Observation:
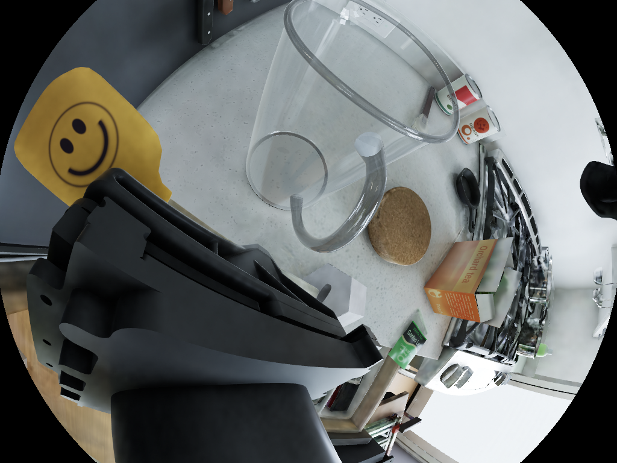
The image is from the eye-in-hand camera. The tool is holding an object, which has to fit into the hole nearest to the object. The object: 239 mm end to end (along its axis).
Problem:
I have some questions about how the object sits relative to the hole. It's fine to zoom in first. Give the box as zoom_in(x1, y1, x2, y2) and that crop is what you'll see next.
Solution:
zoom_in(270, 240, 370, 340)
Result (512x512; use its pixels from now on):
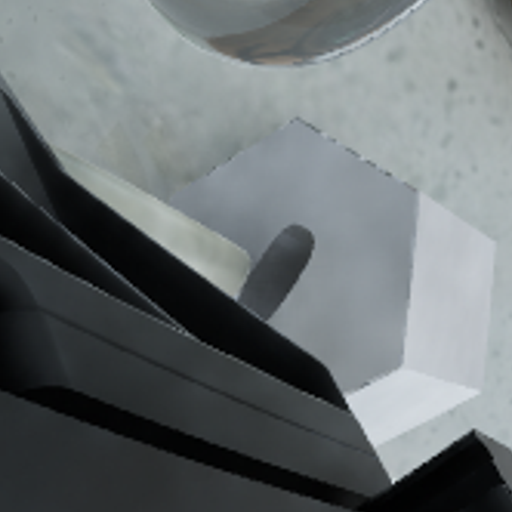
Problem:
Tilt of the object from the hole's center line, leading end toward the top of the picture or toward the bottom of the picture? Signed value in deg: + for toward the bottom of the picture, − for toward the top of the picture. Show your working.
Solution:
Leading end at [223, 294]
10 mm back along its center line: [195, 280]
If it were straight, that would be at [193, 283]
The difference has a component of 3.6 px toward the top of the picture
At about 5.71 px/mm, that's 3.6 / 5.71 = 0.6 mm
Its tail end leans asin(0.6 / 10) = 3° that way, so its leading end points toward the bottom of the picture
Final answer: 3
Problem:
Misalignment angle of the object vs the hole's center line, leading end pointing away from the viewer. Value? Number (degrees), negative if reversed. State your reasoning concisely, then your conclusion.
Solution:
If it were straight, the object would be seen about 34° from end-on
It's seen about 33° from end-on
Its tail end leans 34 - 33 = 1° toward the viewer, so its leading end points away from the viewer
Final answer: 1
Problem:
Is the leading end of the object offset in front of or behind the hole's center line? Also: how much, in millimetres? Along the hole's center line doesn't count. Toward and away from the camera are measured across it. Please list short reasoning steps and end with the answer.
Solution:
Leading end at [223, 294], hole at [274, 275]
Gap along the axis ≈ 9.7 mm
Pushed straight in, it lands at [251, 304]
Its miss has a component of 10.7 px away from the viewer
Scale that way ≈ 4.49 px/mm
Offset = 10.7 / 4.49 = 2.4 mm
Final answer: behind, 2.4 mm
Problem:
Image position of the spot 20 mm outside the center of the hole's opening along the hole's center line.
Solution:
[217, 251]
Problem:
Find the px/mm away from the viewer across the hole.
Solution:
4.5
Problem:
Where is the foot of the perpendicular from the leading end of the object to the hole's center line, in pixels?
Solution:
[248, 264]
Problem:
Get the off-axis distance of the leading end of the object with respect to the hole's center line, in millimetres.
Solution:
7.1 mm
